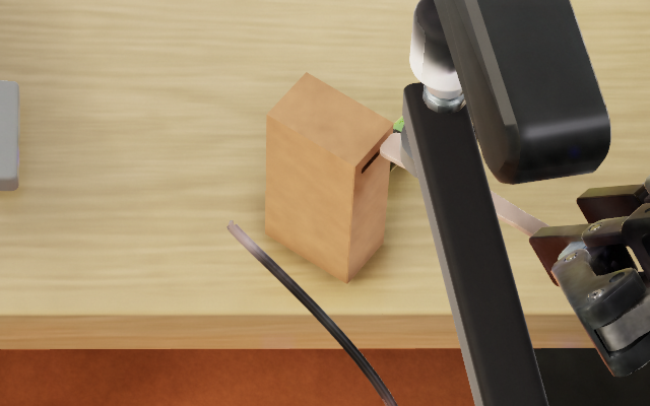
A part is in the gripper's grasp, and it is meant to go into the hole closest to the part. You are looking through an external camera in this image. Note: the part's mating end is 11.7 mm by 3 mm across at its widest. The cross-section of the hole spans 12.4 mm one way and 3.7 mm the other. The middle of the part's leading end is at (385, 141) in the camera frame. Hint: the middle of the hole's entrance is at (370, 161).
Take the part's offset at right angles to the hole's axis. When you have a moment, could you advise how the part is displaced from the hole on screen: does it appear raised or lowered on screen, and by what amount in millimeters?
Raised, 9.1 mm
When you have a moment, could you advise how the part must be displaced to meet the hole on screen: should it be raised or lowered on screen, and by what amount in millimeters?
Lowered, 9.1 mm
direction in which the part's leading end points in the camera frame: [-0.81, -0.49, 0.32]
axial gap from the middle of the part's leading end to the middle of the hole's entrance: 1.0 mm
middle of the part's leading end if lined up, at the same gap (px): (373, 162)
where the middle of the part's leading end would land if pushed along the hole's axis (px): (383, 140)
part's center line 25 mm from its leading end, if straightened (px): (440, 174)
